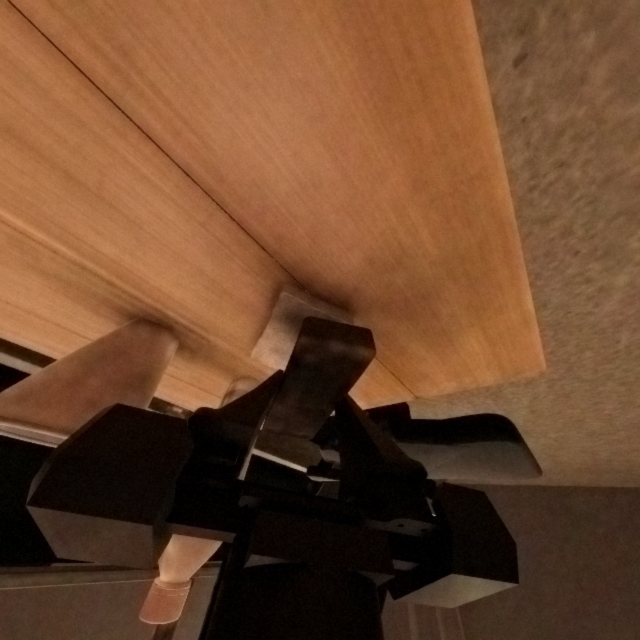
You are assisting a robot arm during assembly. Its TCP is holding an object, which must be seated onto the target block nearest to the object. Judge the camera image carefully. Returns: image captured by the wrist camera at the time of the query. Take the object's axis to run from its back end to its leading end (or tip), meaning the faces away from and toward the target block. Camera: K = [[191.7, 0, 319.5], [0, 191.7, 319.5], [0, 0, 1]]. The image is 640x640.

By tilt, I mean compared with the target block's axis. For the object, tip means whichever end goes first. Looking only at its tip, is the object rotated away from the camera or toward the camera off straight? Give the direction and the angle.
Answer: Away from the camera, 11°

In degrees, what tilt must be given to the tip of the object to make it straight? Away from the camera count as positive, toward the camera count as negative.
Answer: -11°

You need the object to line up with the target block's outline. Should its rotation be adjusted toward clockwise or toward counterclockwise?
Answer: It should be adjusted toward clockwise.

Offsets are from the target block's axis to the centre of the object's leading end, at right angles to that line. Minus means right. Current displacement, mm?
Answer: -23 mm

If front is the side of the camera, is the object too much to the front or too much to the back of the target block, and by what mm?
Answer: Too much to the front, 6 mm.

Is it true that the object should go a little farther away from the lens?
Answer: Yes
